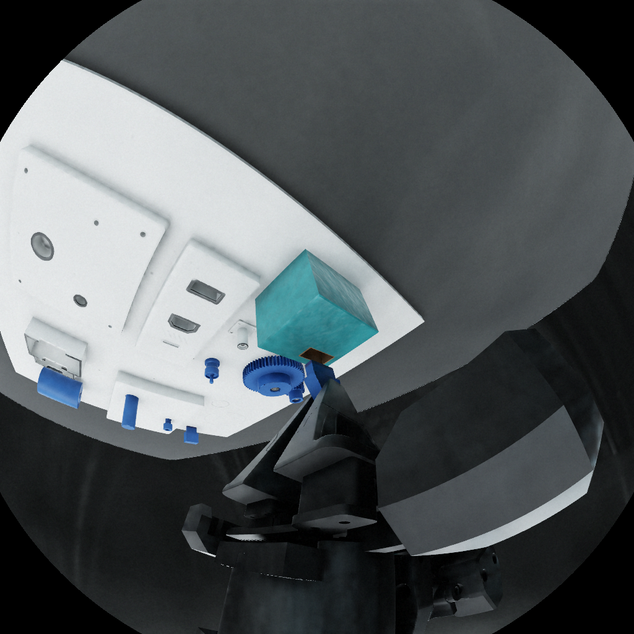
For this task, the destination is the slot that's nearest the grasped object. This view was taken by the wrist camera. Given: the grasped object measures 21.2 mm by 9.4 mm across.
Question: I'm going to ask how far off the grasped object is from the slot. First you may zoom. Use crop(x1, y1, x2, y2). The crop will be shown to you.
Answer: crop(250, 320, 350, 420)
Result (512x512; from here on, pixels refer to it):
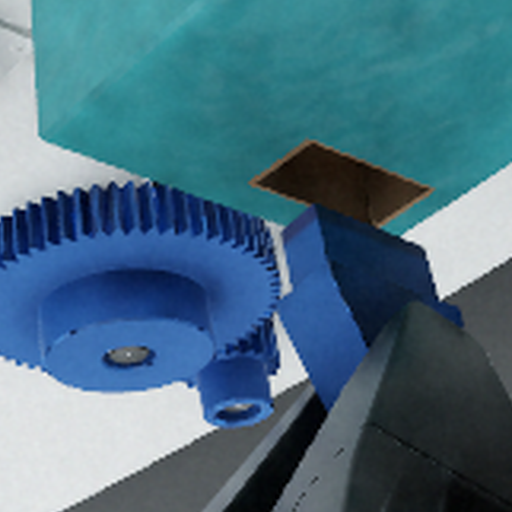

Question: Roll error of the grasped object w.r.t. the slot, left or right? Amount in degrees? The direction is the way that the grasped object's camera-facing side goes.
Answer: left, 2.9 degrees

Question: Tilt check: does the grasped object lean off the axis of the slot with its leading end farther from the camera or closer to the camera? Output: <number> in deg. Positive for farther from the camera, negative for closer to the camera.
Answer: 7.0

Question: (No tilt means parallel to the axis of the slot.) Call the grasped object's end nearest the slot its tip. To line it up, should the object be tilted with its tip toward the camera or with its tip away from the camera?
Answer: Tilt it 7.0° with its tip toward the camera.

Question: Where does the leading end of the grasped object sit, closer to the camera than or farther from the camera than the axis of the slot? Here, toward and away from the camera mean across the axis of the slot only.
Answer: closer
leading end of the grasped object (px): (354, 239)
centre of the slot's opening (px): (344, 187)
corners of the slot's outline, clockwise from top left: (254, 184), (312, 142), (429, 189), (373, 226)
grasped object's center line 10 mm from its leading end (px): (370, 307)
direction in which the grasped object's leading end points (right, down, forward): [-0.18, -0.66, 0.73]
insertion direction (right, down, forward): [-0.20, -0.74, 0.64]
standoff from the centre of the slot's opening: 0.010 m
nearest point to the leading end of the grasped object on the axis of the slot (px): (360, 252)
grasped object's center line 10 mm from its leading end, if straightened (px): (371, 311)
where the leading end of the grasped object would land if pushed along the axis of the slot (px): (338, 174)
